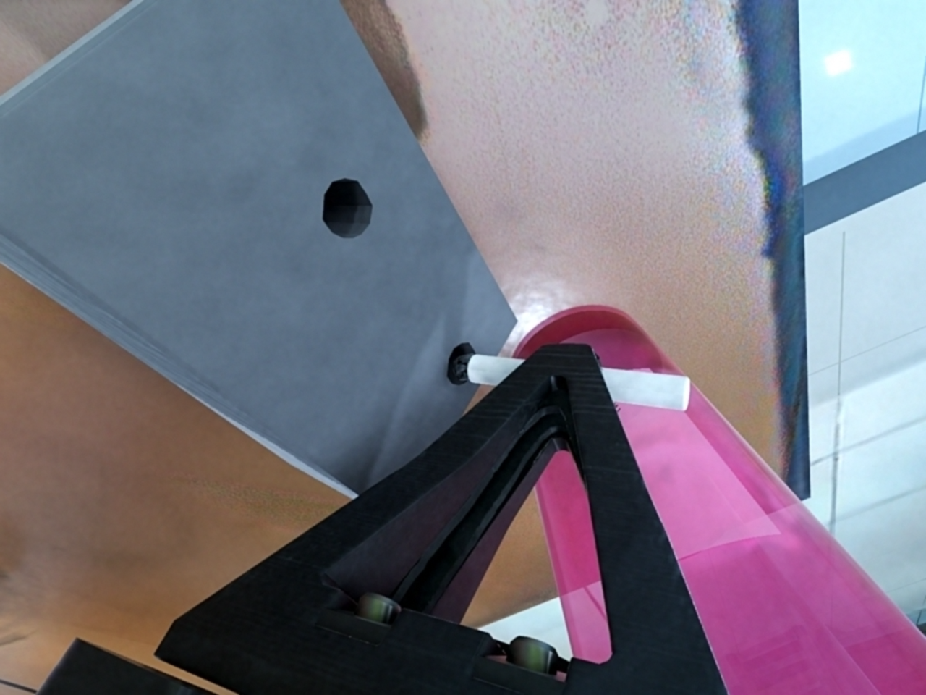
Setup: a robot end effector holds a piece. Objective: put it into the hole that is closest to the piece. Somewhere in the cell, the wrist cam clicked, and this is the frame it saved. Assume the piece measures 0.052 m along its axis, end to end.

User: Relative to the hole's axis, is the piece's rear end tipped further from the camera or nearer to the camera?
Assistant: Further
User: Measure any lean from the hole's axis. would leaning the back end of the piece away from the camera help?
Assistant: no
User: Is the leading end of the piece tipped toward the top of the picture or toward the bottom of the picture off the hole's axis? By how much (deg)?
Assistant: Down, 6.6 deg
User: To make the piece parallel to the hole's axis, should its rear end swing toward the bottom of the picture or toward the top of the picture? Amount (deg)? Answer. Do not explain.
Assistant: Down, 6.6 deg
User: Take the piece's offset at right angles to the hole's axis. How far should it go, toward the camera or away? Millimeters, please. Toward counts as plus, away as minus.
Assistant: -5.1 mm
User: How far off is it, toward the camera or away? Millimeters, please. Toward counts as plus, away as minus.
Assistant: +5.1 mm
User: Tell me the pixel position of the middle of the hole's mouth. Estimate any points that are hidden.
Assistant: (462, 365)
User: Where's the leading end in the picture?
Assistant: (453, 365)
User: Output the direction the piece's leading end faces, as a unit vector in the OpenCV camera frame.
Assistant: [-0.88, -0.09, 0.47]
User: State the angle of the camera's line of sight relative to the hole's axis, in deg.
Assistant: 51.5 deg
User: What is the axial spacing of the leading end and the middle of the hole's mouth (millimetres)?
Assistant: 1.5 mm
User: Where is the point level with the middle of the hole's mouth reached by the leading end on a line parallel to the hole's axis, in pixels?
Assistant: (449, 364)
